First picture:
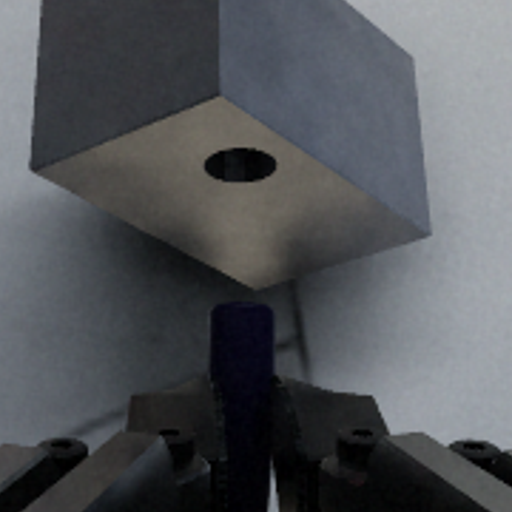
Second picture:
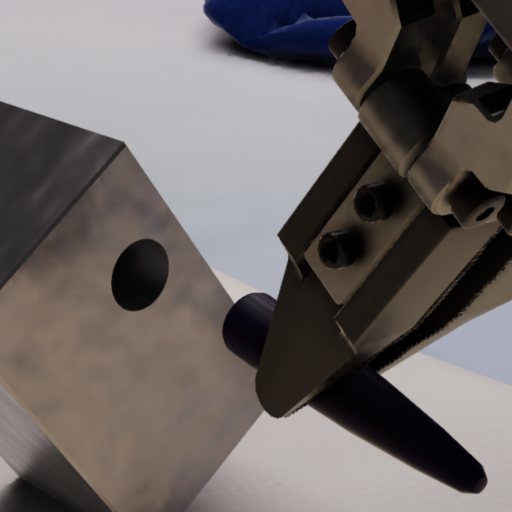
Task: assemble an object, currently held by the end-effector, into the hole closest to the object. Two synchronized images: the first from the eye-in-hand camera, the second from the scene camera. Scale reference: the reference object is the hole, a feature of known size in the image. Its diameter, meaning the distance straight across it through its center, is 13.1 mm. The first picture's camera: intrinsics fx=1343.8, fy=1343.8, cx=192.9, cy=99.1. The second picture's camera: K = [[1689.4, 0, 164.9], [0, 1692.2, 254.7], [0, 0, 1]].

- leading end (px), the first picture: (242, 308)
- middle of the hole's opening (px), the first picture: (240, 165)
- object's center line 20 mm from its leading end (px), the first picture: (240, 430)
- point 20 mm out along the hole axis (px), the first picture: (242, 269)
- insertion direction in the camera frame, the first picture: [0.00, -0.85, 0.52]
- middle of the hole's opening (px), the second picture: (140, 275)
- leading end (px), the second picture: (245, 320)
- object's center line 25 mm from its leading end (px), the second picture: (351, 394)
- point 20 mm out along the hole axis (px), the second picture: (217, 307)
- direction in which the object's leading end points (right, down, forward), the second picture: [-0.61, -0.43, 0.66]
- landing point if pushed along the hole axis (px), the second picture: (139, 276)
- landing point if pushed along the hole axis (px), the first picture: (239, 166)

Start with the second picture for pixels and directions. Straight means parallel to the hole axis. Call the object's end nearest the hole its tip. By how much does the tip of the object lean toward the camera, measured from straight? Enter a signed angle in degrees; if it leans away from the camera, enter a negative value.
3.7°

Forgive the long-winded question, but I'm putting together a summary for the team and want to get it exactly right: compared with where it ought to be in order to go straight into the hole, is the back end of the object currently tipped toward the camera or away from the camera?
Away

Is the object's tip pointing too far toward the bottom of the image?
No

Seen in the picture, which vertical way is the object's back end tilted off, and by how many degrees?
Down, 9.9°
